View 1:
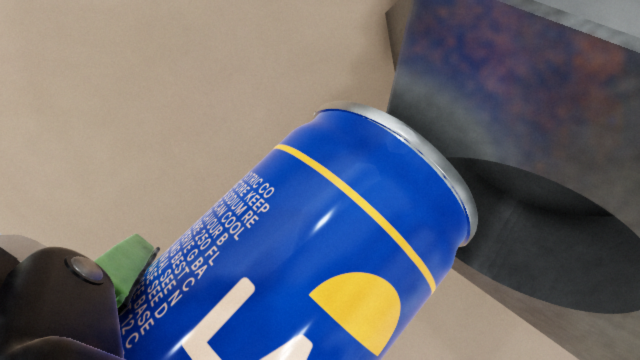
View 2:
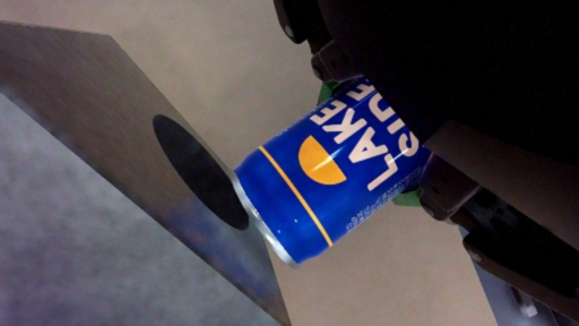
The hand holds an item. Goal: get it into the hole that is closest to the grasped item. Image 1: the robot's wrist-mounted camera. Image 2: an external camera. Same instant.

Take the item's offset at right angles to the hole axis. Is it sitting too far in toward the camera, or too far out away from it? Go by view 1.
Too far in toward the camera

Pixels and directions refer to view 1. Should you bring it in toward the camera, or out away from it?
Out away from it

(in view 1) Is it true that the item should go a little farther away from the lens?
Yes

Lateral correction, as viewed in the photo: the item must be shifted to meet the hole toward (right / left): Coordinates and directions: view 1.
Right

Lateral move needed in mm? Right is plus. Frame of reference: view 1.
32 mm

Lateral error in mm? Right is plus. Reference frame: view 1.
-32 mm

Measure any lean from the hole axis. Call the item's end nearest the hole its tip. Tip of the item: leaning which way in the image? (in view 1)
Right

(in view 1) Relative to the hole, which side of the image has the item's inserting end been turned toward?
Right

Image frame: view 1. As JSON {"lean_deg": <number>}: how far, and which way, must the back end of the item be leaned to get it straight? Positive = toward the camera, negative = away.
{"lean_deg": 5}

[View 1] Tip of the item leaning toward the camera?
Yes
